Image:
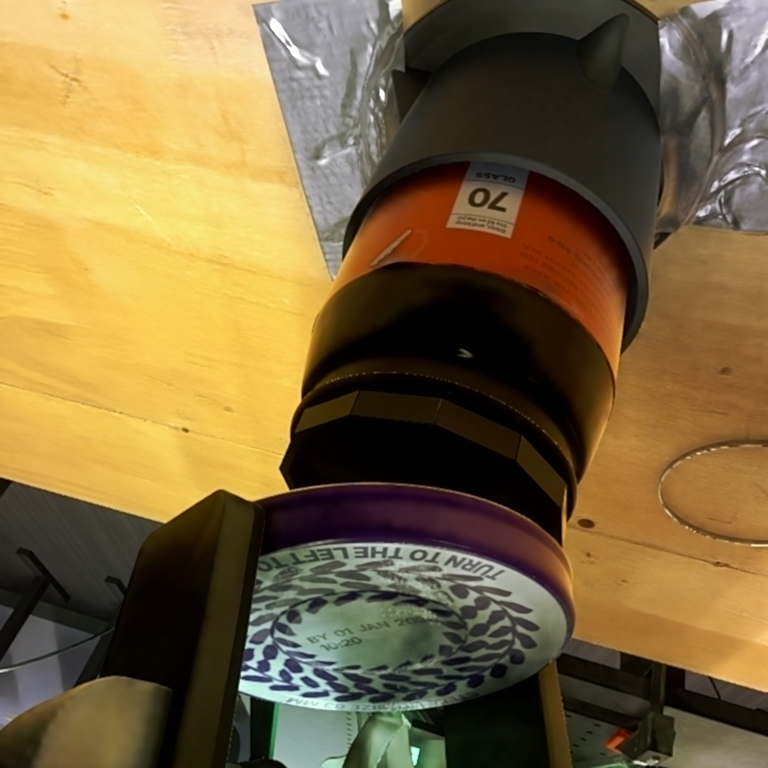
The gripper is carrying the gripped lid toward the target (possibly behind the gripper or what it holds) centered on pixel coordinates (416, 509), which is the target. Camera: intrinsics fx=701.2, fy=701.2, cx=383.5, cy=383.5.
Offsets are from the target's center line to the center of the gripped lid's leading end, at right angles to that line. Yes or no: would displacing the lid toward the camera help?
No
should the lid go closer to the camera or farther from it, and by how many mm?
farther from the camera, 11.6 mm
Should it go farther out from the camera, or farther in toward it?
Farther out from the camera, 11.6 mm.
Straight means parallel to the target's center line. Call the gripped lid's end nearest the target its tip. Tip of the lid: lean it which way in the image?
Right
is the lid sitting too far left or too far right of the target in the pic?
too far left
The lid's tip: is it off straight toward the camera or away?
Away, by 5.5°.
